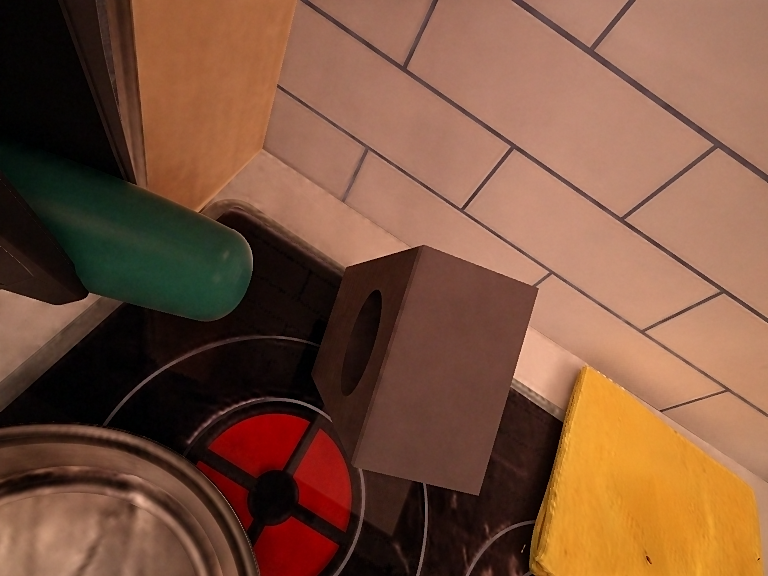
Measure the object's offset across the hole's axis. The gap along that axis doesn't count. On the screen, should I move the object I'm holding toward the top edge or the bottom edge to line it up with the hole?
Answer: bottom

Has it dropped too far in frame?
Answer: No

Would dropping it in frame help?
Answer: Yes

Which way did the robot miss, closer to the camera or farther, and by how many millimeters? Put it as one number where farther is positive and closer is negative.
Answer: +8.4 mm

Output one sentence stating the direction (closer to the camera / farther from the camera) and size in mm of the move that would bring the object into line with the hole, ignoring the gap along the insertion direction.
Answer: Move it 8.4 mm closer to the camera.

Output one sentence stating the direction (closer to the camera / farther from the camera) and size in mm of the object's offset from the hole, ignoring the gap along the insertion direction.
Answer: The object is 8.4 mm farther from the camera.
